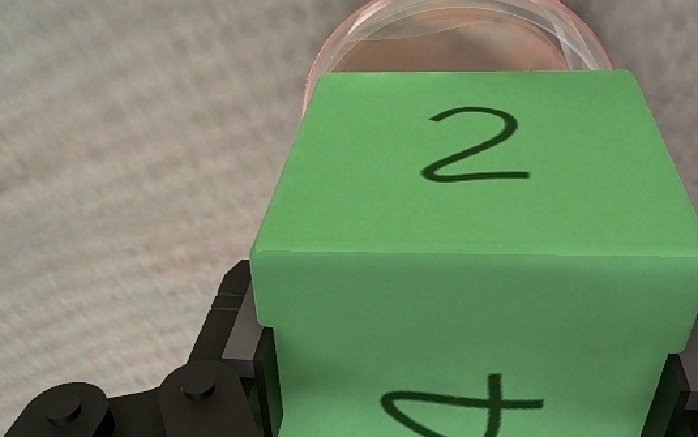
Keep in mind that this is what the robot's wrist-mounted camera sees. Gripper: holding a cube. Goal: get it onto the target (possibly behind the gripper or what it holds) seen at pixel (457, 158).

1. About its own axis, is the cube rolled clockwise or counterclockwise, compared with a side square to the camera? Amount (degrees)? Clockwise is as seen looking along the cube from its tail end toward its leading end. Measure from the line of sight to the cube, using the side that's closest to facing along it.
Clockwise, 3°

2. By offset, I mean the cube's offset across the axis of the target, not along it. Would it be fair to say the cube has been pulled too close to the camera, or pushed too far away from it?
pushed

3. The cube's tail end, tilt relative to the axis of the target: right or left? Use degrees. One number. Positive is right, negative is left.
1

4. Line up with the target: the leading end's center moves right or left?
Left

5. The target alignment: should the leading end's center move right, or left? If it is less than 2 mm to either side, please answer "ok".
ok

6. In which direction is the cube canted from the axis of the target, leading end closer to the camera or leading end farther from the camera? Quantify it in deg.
Farther, 1°
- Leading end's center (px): (462, 203)
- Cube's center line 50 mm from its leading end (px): (460, 340)
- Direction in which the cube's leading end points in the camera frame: [0.08, -0.61, 0.79]
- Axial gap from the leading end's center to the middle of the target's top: 4.2 mm
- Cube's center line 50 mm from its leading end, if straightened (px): (457, 342)
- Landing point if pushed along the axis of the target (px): (462, 194)
